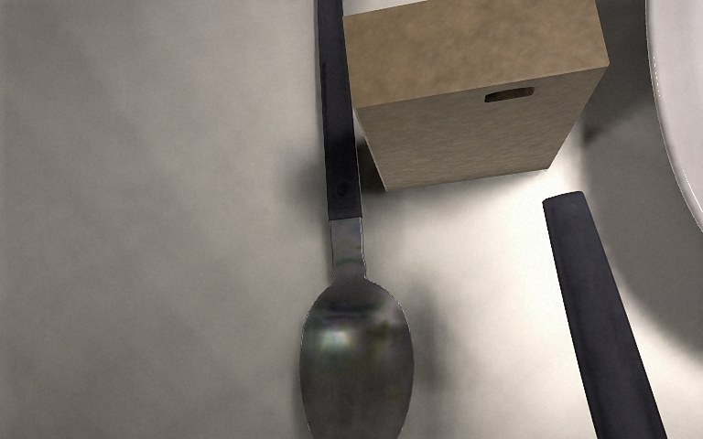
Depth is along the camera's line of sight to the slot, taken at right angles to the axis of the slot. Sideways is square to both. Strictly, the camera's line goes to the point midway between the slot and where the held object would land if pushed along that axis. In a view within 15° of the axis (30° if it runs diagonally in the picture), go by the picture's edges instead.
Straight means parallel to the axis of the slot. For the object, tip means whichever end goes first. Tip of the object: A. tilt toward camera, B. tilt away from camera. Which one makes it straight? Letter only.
A

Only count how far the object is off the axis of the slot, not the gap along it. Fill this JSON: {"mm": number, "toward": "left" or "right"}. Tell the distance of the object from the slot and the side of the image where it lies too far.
{"mm": 7.1, "toward": "right"}

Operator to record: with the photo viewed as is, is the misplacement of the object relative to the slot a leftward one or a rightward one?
Rightward

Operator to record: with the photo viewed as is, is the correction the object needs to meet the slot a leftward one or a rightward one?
Leftward

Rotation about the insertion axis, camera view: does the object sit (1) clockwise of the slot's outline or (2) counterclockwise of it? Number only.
2

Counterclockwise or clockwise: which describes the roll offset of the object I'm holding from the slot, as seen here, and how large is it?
Counterclockwise, 12°.

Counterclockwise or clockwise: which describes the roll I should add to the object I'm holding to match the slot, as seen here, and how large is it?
Clockwise, 12°.

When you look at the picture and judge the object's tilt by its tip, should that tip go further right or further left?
The tip should go further right.
